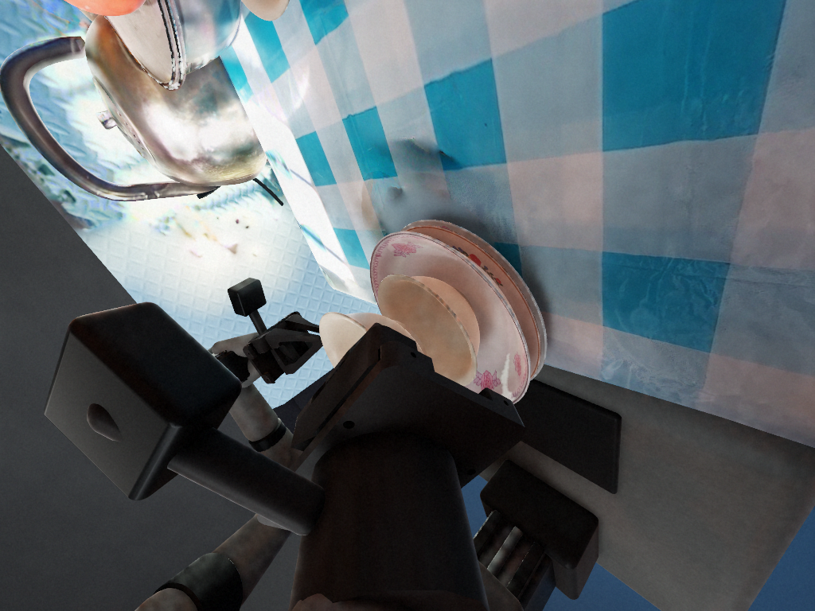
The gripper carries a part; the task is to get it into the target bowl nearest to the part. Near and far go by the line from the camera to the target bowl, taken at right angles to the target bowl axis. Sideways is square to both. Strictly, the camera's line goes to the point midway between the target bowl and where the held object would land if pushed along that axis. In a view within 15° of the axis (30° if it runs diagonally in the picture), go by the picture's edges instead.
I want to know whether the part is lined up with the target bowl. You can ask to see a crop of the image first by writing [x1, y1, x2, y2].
[320, 270, 500, 450]
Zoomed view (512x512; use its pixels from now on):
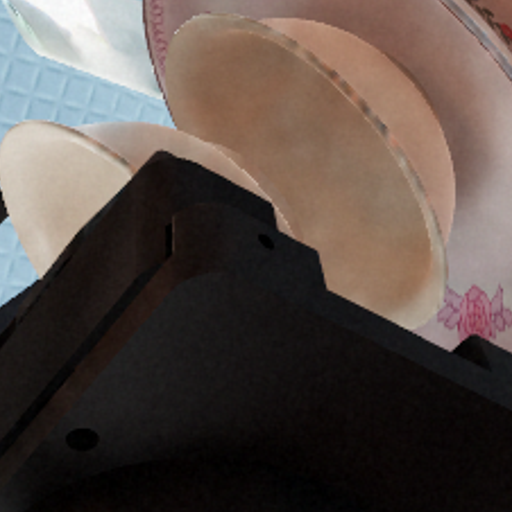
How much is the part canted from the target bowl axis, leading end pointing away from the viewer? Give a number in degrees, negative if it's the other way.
5
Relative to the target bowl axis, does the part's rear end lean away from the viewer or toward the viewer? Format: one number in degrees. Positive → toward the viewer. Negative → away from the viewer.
5
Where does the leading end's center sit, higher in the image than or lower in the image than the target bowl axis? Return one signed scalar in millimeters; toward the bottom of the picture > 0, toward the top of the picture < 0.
-1.7
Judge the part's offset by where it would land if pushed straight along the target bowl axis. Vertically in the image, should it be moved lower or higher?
Lower
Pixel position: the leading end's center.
(241, 211)
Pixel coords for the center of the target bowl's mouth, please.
(290, 178)
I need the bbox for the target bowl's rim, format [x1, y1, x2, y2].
[172, 25, 433, 318]
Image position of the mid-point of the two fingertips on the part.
(171, 175)
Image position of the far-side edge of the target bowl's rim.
(237, 221)
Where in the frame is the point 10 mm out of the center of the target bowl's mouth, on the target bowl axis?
(267, 197)
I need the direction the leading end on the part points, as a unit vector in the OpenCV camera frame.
[0.67, -0.51, 0.54]
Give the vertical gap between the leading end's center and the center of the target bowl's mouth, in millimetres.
19.2 mm
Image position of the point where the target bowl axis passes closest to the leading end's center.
(245, 215)
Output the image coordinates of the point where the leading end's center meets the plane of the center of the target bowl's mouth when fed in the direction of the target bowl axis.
(286, 174)
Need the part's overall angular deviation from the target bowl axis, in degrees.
5°
